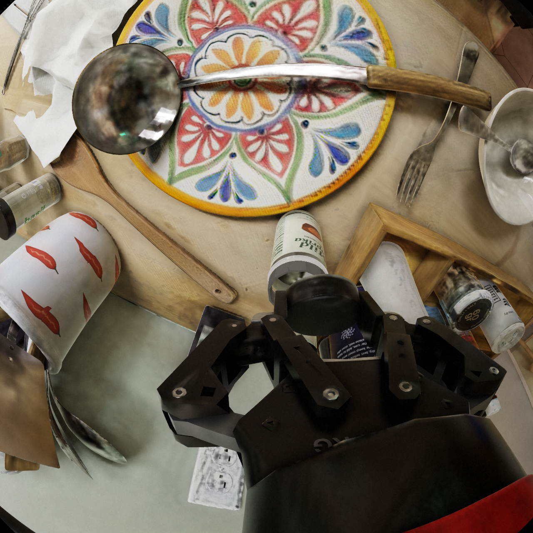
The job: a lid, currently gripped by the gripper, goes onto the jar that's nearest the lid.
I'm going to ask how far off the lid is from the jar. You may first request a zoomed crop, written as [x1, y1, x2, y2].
[220, 230, 380, 390]
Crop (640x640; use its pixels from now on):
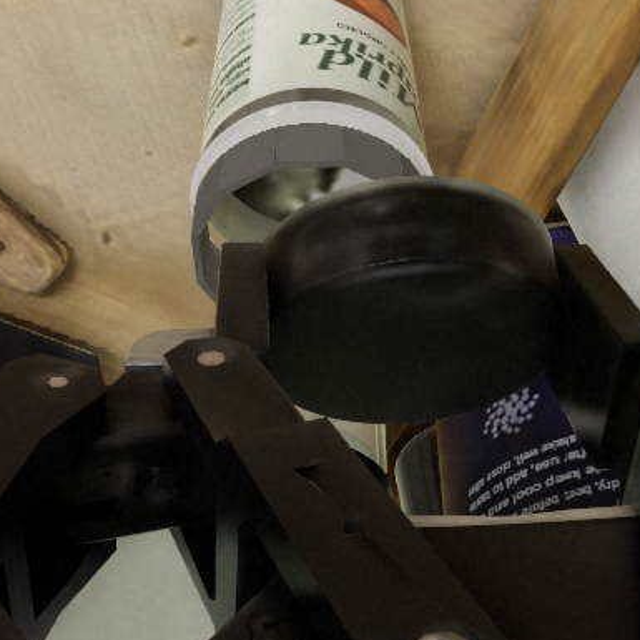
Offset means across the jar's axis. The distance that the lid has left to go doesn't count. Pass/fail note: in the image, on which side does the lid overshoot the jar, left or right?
Right
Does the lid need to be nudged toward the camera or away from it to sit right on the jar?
Away from it
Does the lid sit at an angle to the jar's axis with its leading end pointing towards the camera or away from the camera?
Towards
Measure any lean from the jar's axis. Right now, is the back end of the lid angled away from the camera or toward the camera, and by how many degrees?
Away from the camera, 12 degrees
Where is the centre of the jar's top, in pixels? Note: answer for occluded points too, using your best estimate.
(313, 258)
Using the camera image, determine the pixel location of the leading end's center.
(403, 274)
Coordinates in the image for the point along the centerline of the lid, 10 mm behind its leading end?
(408, 323)
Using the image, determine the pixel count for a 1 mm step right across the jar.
5.4
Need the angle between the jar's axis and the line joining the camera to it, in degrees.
42
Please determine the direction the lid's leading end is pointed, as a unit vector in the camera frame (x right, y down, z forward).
[0.04, -0.73, 0.68]
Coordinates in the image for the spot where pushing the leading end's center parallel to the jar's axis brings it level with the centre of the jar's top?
(398, 226)
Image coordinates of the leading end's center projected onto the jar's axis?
(313, 305)
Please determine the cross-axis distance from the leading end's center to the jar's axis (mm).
17.0
